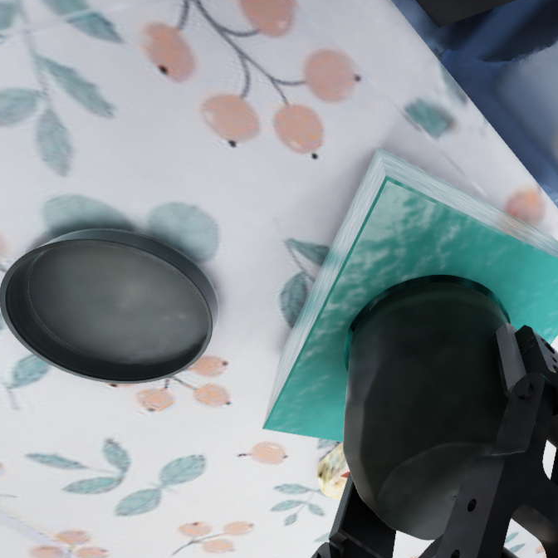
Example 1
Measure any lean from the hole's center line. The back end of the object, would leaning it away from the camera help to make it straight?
Yes
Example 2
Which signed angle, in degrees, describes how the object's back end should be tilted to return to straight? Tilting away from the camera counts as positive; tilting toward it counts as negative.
+4°
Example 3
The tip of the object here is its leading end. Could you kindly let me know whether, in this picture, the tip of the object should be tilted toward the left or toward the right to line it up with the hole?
The tip should be tilted toward the left.
